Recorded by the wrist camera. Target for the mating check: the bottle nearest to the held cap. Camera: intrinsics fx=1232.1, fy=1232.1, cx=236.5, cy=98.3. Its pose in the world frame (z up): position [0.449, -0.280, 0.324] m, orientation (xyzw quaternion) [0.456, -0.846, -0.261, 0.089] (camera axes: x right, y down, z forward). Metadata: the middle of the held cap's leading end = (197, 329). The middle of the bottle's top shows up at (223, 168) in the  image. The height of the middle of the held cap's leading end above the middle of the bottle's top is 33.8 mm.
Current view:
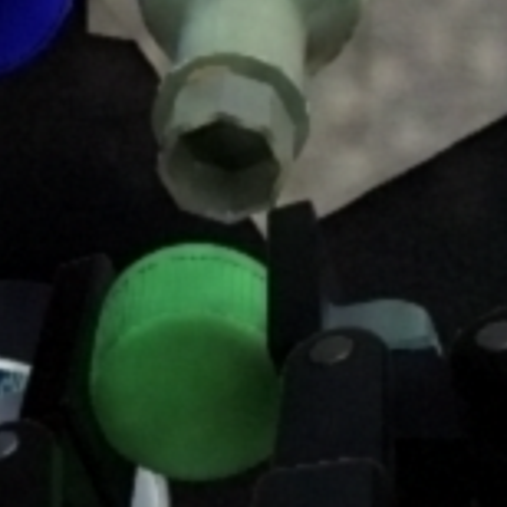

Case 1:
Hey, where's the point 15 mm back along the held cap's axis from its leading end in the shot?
(194, 396)
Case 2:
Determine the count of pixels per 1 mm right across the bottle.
6.4
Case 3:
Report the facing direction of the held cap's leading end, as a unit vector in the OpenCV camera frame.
[-0.01, -0.37, 0.93]
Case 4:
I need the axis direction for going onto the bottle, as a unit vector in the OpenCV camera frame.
[0.09, -0.52, 0.85]
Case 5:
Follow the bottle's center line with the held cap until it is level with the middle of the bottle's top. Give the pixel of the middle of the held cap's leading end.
(222, 182)
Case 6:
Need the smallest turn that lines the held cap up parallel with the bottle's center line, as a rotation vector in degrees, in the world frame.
[-10, -5, 0]
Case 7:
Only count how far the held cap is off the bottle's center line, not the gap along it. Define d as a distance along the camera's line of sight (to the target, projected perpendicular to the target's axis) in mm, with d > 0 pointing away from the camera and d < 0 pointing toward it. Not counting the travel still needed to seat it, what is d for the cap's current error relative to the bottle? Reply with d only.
3
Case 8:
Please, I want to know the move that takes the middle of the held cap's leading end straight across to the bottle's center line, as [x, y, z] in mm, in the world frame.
[2.1, -1.7, 0.0]
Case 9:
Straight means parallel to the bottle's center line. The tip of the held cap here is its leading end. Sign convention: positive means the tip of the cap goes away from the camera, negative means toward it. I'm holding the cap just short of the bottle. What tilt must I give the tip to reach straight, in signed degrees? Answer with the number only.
-11
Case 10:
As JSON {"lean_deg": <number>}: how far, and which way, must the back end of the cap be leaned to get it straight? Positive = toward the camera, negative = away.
{"lean_deg": -11}
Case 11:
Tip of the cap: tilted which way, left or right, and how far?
4° to the left
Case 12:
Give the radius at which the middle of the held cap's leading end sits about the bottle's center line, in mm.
3 mm
